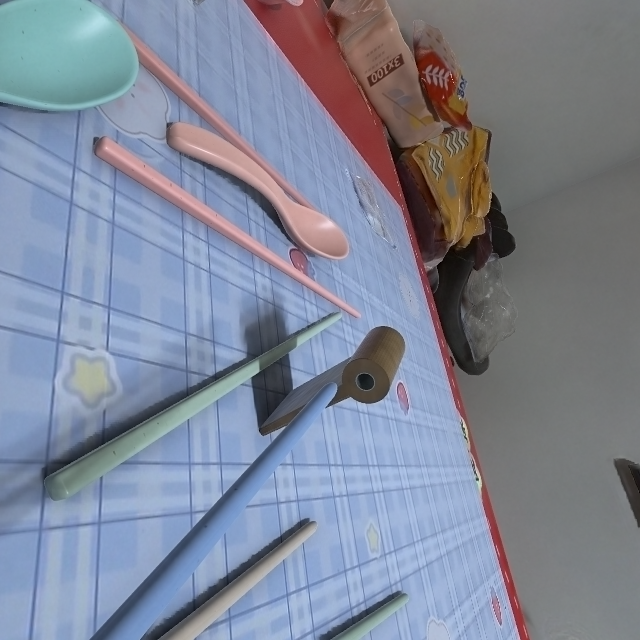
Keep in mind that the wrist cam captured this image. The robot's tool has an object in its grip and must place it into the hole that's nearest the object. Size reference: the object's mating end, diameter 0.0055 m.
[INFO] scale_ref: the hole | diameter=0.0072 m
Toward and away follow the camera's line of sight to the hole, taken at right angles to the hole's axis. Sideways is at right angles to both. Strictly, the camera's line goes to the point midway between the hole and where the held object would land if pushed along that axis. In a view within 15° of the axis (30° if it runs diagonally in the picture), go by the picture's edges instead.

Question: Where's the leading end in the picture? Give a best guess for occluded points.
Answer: (334, 384)
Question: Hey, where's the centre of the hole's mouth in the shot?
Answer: (365, 381)
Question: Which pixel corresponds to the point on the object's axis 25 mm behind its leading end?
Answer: (304, 419)
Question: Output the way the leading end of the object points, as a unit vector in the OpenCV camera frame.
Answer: [0.41, -0.32, 0.85]
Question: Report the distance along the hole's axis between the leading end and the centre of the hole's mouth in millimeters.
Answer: 18.5 mm
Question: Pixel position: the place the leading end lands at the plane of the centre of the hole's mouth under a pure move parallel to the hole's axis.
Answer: (348, 363)
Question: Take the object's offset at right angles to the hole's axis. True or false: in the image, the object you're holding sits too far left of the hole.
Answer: True
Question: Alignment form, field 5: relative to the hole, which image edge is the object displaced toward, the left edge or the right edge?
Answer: Left edge
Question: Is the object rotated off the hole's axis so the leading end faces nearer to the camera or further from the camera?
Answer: Nearer
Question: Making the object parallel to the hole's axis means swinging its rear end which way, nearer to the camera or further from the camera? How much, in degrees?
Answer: 4° nearer
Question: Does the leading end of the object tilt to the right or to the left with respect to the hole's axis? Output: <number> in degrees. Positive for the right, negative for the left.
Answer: +4
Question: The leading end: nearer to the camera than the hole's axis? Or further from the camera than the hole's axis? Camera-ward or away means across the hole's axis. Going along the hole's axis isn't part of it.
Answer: Nearer
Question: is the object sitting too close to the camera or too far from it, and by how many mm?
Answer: too close to the camera, 2.9 mm
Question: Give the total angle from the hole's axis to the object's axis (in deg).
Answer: 6
